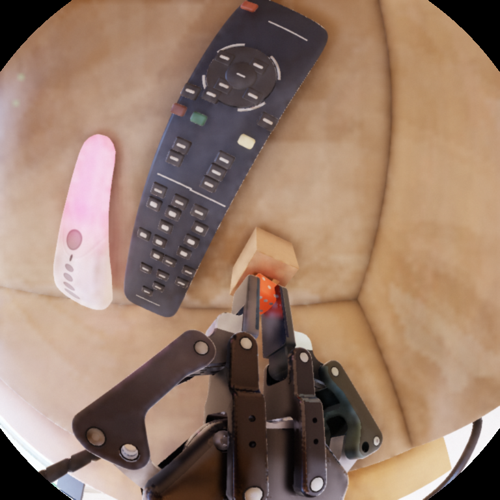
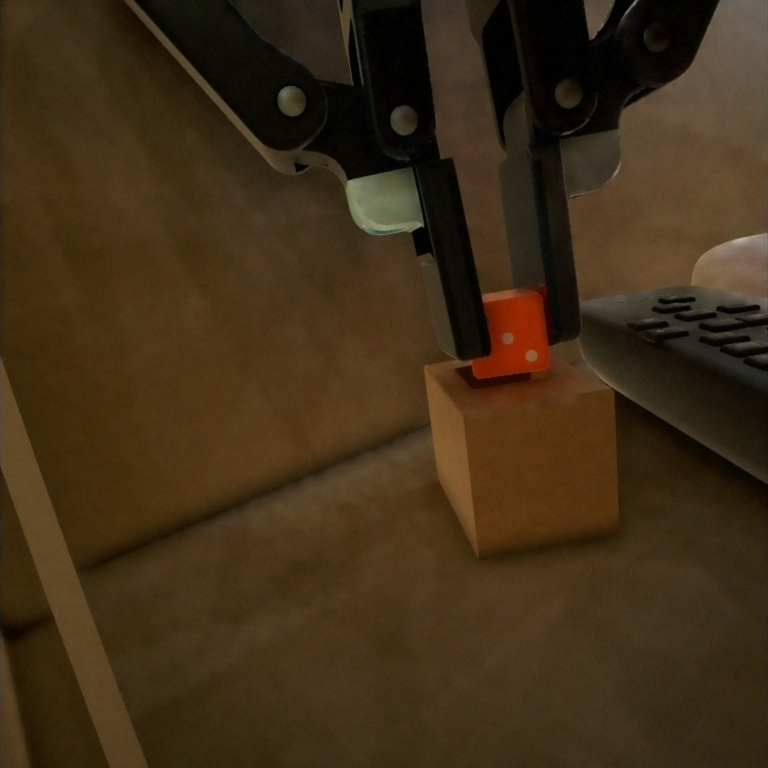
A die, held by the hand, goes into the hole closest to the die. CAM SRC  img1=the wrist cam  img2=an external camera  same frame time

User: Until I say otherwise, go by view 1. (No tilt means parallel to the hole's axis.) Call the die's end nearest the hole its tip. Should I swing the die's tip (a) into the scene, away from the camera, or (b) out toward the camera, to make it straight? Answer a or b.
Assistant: a
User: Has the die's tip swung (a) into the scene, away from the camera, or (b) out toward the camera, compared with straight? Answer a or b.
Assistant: b
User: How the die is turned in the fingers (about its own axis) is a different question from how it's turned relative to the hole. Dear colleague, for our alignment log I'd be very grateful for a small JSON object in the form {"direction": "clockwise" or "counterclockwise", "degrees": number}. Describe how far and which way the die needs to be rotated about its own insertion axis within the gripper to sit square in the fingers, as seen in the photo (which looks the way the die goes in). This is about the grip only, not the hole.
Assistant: {"direction": "counterclockwise", "degrees": 13}
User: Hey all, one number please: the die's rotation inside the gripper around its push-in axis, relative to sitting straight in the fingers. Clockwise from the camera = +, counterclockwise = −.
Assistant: 13°
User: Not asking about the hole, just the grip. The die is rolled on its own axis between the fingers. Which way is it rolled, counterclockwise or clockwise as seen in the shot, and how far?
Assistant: Clockwise, 13°
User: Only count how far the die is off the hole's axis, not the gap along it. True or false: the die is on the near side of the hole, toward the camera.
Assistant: True
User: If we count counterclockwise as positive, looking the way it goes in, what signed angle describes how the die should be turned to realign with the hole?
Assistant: 14°
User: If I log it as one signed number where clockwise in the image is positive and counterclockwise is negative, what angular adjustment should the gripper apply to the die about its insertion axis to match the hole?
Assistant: -14°
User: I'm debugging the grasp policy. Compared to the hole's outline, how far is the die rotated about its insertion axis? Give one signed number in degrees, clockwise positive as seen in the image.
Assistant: 14°
